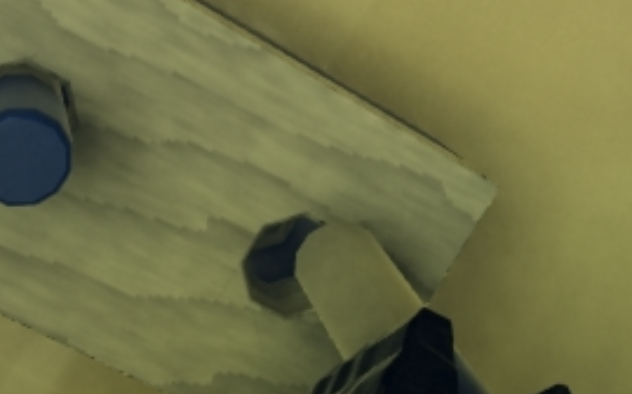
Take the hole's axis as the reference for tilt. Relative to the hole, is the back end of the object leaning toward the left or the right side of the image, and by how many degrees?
Toward the right side, 2 degrees
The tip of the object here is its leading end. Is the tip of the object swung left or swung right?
It's swung left.
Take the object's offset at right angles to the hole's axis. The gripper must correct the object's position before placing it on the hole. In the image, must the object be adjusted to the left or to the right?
To the left
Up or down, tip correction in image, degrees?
Down 7°
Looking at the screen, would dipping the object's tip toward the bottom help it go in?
Yes
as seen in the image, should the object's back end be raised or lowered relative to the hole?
it should be raised.
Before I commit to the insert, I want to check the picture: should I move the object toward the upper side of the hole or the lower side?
Move it toward the lower side in the picture.
